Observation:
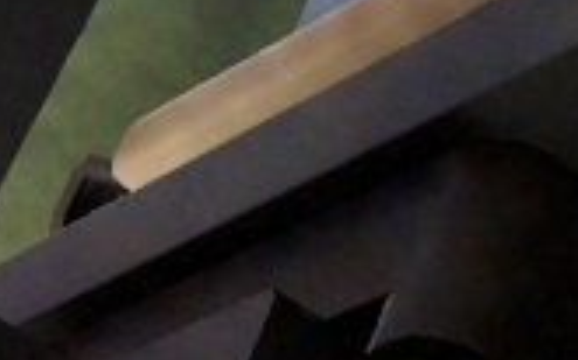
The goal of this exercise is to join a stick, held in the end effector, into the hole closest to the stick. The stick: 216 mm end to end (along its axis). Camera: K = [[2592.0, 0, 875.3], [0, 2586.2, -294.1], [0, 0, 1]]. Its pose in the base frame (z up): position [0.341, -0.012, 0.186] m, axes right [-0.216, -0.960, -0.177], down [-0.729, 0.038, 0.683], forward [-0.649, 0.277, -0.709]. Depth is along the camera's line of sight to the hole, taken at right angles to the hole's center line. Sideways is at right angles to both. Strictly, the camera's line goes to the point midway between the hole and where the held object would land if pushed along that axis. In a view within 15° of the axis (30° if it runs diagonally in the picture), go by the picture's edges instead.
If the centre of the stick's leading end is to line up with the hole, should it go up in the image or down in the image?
Down
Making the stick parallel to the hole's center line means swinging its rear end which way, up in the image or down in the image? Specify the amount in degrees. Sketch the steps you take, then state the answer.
Leading end at [144, 165]
30 mm back along its center line: [331, 65]
If it were straight, that would be at [319, 29]
The difference has a component of 36.0 px down in the image
At about 12.54 px/mm, that's 36.0 / 12.54 = 2.9 mm
Its rear end leans asin(2.9 / 30) = 6° that way, so its leading end points up in the image
Final answer: Up, 6 degrees
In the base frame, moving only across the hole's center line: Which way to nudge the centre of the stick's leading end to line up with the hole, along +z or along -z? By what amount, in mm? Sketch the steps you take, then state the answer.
Move down in the image ≈ 2.4 mm, along [-0.73, -0.55, 0.41]
Move farther from the camera ≈ -2.8 mm, along [-0.33, -0.25, -0.91]
z: 2.4 × 0.41 + -2.8 × -0.91 = 3.5 mm
Final answer: +z, 3.5 mm
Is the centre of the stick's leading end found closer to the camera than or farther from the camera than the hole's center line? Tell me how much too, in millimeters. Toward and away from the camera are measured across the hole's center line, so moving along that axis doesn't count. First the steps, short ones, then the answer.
Leading end at [144, 165], hole at [115, 223]
Gap along the axis ≈ 4.6 mm
Pushed straight in, it lands at [120, 184]
Its miss has a component of 28.0 px farther from the camera
Scale that way ≈ 10.13 px/mm
Offset = 28.0 / 10.13 = 2.8 mm
Final answer: Farther, 2.8 mm
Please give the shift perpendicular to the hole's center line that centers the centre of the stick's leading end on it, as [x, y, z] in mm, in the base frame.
[-0.9, -0.6, 3.5]
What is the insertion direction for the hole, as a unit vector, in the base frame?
[-0.60, 0.80, 0.00]
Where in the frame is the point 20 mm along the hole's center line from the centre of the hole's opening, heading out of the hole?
[226, 138]
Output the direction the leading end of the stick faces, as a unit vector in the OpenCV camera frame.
[-0.67, 0.38, 0.64]
